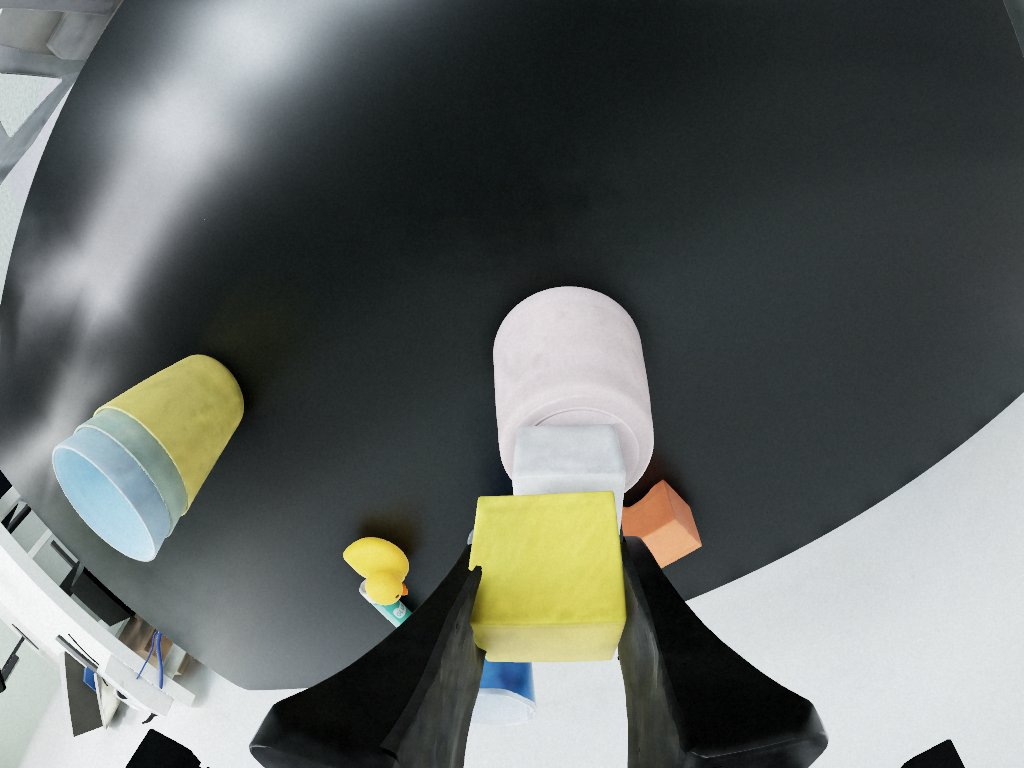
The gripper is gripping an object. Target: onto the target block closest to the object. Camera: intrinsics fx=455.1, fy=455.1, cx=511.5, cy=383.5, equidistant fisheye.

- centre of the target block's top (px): [569, 514]
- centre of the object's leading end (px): [548, 528]
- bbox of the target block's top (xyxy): [512, 474, 625, 548]
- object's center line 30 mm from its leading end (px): [546, 630]
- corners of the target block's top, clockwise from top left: [512, 477], [625, 474], [617, 545], [519, 548]
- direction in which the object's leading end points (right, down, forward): [0.06, -0.65, 0.76]
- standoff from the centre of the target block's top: 12.8 mm
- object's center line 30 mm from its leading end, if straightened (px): [547, 620]
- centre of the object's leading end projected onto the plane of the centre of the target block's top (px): [548, 496]
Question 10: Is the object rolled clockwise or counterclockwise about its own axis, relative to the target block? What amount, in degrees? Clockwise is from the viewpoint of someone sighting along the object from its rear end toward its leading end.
counterclockwise, 1 degree
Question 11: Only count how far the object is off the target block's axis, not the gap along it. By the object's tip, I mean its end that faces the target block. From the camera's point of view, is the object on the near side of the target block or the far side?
The near side.
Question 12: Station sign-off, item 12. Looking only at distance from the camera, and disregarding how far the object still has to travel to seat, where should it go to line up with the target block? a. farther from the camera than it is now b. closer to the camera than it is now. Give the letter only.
a
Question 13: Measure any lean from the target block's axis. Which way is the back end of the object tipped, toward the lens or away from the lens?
Away from the lens
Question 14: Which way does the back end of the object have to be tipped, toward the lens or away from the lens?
Toward the lens
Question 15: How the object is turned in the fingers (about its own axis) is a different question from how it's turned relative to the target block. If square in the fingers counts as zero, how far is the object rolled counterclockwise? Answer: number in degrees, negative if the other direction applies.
1
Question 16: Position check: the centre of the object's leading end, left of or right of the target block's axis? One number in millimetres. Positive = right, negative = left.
-6.1
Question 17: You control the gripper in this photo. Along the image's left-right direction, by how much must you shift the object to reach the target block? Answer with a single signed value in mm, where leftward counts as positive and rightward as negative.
-6.1 mm
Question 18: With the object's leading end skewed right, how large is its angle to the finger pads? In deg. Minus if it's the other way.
0
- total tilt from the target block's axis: 11 degrees
